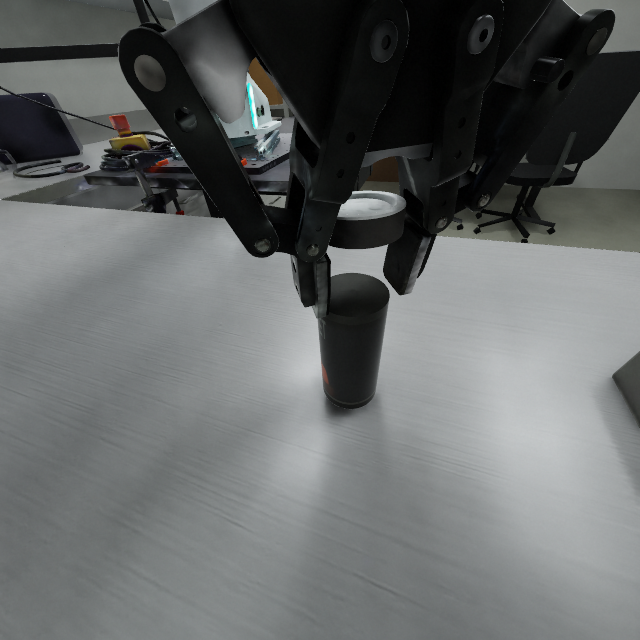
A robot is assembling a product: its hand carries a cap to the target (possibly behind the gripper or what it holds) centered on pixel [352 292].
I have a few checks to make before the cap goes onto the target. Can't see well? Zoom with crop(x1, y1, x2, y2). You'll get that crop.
crop(280, 200, 440, 360)
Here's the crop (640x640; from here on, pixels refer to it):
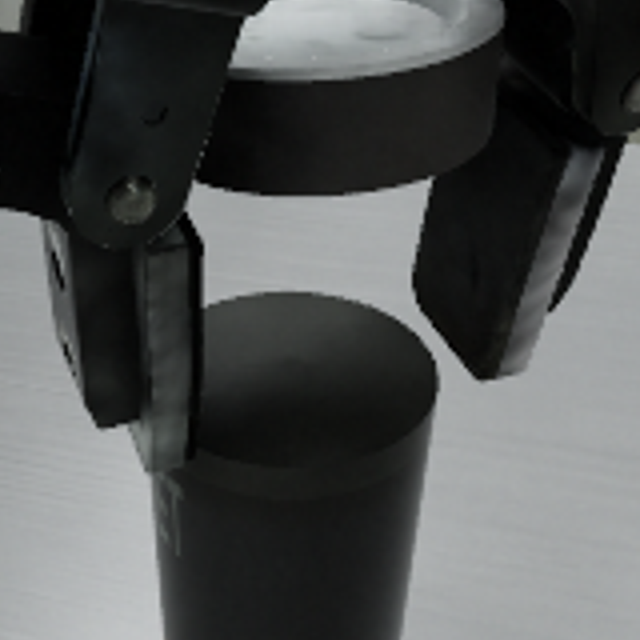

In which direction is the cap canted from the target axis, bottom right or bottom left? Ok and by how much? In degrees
Right, 2 degrees

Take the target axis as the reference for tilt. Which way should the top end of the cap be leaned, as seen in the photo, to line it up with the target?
Right

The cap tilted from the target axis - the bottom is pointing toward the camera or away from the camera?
Toward

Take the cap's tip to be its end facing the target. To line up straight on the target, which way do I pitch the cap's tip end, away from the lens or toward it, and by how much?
Away from the lens, 3°

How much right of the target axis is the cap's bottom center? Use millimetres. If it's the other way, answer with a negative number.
2.2

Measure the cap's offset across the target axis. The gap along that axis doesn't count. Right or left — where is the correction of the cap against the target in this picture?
Left

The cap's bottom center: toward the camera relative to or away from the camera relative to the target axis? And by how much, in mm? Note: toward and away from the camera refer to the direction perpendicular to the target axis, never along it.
Away, 4.2 mm
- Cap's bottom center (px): (315, 124)
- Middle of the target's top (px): (288, 370)
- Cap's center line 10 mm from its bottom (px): (316, 37)
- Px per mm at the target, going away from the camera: 4.4
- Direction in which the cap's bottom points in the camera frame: [0.08, 0.78, 0.63]
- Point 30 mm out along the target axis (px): (295, 165)
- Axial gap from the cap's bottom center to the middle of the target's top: 33.1 mm
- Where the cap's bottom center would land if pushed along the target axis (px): (304, 353)
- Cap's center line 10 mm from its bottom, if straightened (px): (319, 39)
